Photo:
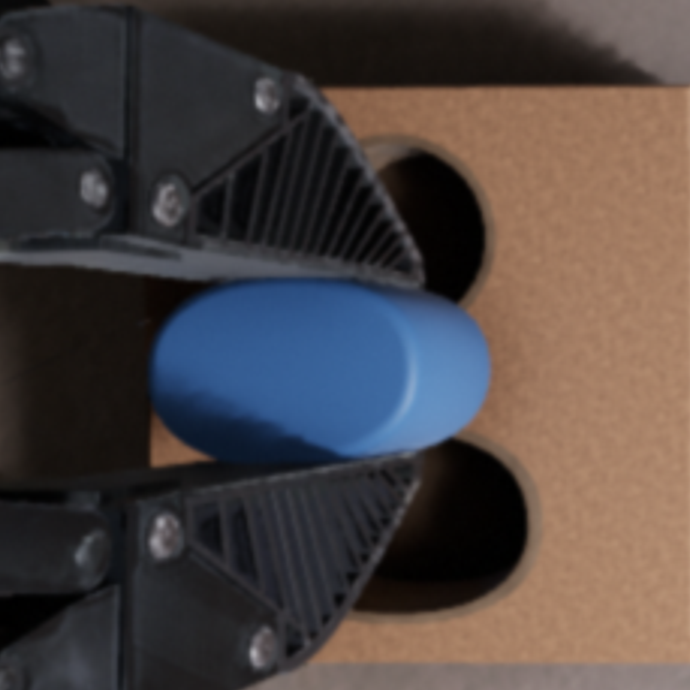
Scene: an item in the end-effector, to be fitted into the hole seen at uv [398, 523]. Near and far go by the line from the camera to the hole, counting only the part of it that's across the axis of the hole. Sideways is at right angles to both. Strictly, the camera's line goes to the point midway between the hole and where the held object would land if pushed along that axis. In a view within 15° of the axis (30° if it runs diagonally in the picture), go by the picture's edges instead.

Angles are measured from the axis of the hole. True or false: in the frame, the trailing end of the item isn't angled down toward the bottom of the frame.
True
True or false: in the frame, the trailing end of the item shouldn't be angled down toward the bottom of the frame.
False
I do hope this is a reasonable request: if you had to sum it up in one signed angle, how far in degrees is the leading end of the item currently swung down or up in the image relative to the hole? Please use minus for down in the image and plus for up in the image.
-5°
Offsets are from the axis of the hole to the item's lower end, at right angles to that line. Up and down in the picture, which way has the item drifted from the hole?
Up
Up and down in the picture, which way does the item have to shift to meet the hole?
Down
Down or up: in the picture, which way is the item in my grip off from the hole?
up
